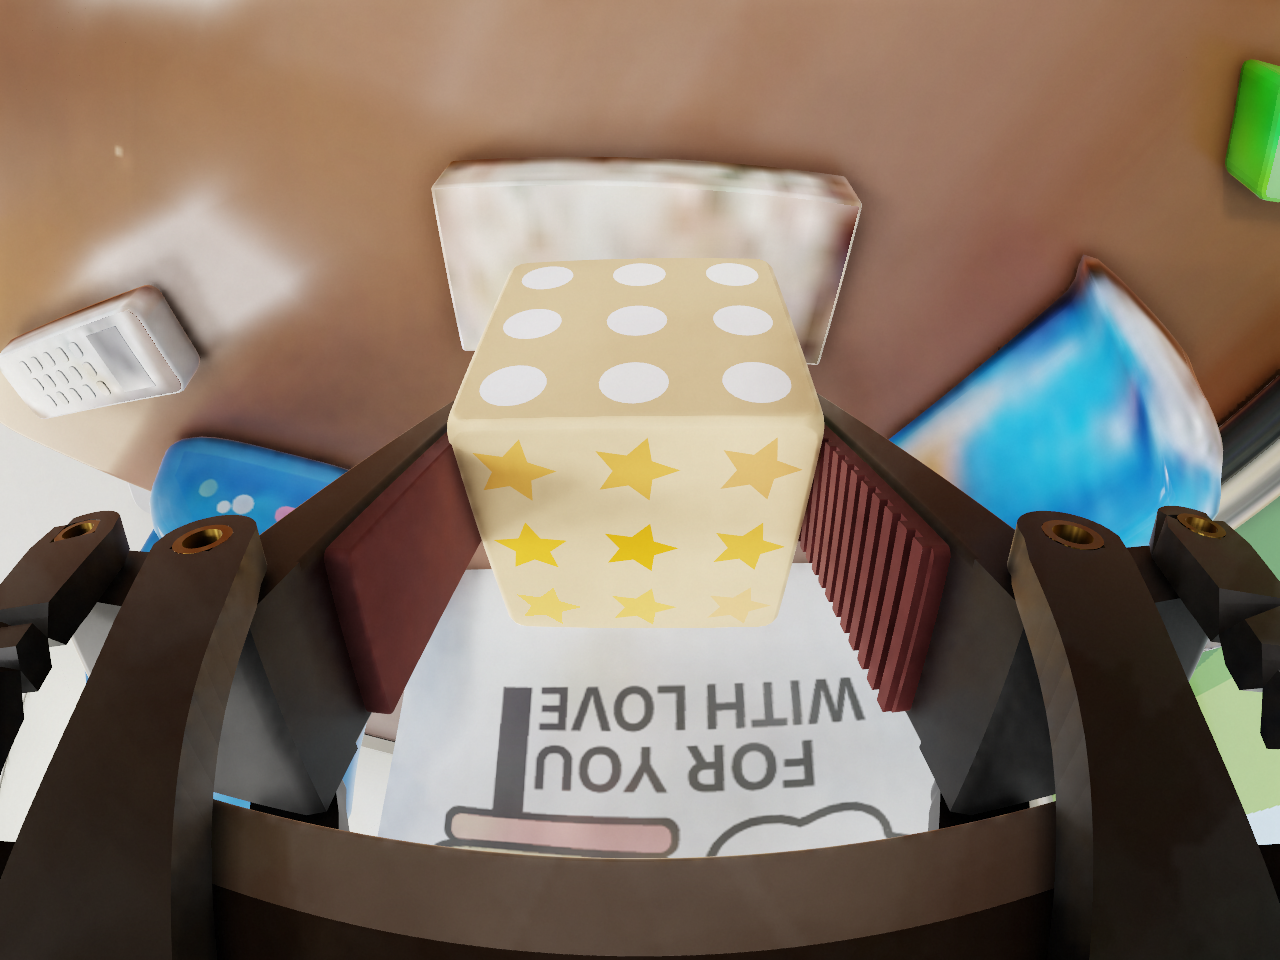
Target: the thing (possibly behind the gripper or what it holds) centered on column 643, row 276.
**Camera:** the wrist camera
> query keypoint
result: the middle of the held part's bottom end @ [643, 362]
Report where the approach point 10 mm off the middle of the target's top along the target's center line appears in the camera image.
[642, 296]
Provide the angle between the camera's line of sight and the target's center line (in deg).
32°
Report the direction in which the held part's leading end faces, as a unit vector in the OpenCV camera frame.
[0.02, -0.71, 0.71]
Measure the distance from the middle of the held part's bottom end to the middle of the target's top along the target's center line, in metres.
0.0381 m
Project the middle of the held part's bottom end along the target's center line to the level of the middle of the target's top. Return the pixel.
[647, 278]
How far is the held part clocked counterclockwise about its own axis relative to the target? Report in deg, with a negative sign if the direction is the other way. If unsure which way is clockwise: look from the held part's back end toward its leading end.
3
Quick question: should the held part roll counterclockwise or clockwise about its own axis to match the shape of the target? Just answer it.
clockwise
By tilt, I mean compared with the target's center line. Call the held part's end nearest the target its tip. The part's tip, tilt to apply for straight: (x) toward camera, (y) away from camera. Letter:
x
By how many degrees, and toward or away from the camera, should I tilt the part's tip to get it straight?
6 degrees, toward the camera.
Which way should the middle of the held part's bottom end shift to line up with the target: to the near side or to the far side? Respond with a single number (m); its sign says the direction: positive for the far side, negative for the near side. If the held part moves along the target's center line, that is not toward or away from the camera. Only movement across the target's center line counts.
-0.0004
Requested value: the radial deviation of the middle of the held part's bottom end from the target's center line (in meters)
0.0013 m
